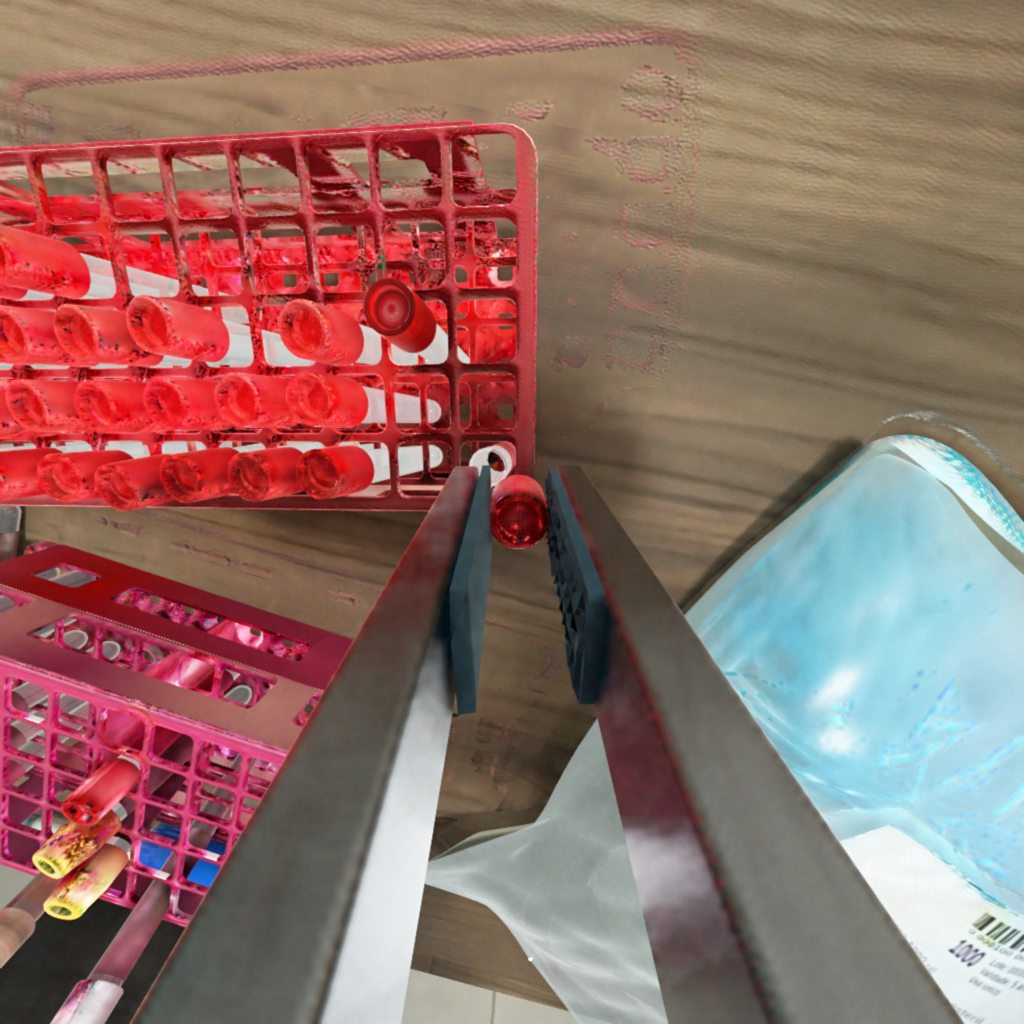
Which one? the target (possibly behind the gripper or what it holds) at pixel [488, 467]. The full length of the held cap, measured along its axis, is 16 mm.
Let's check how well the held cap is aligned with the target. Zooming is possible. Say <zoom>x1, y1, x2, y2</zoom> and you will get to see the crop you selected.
<zoom>430, 410, 600, 580</zoom>
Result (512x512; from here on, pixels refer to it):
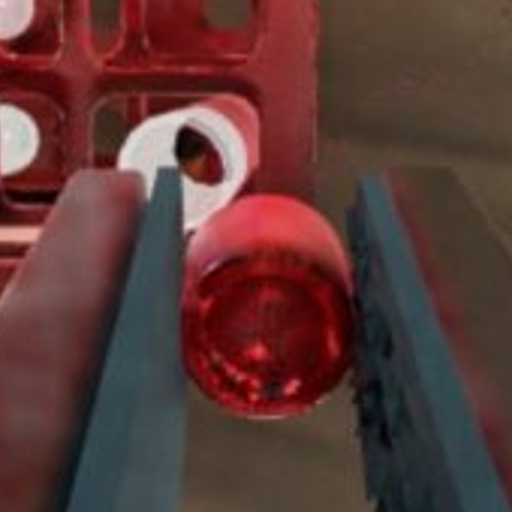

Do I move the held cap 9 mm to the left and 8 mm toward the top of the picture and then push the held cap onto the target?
Not yet. Tilt the held cap's back end 4° to the left and 8° toward the top of the picture, pivoting on its leading end. Then make that move, and slide it straight on.

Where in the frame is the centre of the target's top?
[175, 173]

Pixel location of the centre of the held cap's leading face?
[264, 273]

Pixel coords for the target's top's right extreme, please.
[235, 173]

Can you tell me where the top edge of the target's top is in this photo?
[174, 112]

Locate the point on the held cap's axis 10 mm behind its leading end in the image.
[266, 311]

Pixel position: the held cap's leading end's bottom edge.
[264, 348]

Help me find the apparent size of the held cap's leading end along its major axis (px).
162 px

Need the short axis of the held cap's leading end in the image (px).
153 px

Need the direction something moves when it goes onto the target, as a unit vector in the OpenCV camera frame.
[0.07, -0.21, 0.98]

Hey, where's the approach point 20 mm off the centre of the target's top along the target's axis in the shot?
[142, 197]

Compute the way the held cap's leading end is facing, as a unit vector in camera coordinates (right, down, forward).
[0.00, -0.34, 0.94]

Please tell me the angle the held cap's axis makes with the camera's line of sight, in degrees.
18°

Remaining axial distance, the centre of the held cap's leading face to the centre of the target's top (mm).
Unclear when looking along the axis: probably 0 to 12 mm. A look from the side would settle it.

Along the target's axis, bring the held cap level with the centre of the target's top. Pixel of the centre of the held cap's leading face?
[268, 258]

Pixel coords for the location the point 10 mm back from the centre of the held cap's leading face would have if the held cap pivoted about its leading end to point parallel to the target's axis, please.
[258, 295]
